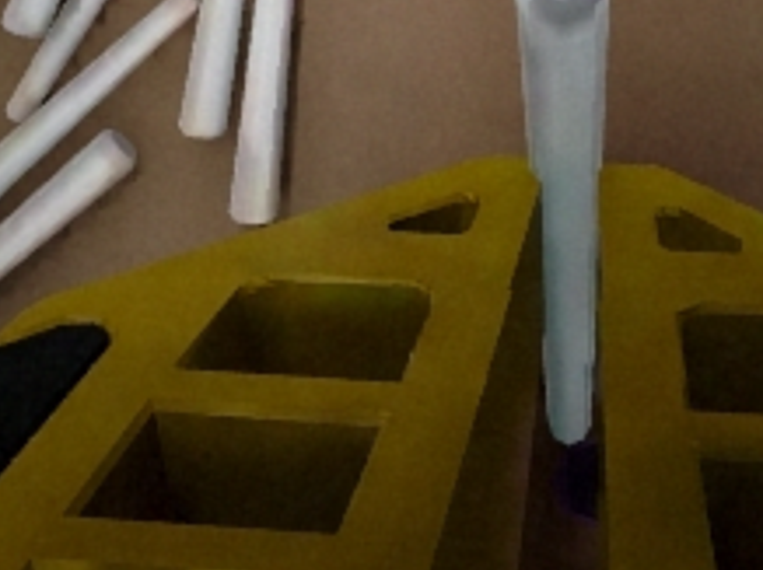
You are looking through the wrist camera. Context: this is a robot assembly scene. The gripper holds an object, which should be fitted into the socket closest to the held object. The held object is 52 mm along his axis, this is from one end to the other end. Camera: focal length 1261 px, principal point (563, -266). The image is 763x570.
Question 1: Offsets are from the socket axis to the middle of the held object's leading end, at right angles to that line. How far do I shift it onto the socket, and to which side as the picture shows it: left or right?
2.1 mm to the right

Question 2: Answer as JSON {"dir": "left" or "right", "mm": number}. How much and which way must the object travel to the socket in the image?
{"dir": "right", "mm": 2.1}

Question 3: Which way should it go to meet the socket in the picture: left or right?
Right

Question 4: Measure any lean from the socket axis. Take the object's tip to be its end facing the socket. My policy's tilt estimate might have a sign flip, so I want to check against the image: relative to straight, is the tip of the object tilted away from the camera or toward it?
The tip is tilted away from the camera.

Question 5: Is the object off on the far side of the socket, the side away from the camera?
Yes

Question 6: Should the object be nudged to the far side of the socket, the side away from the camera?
No
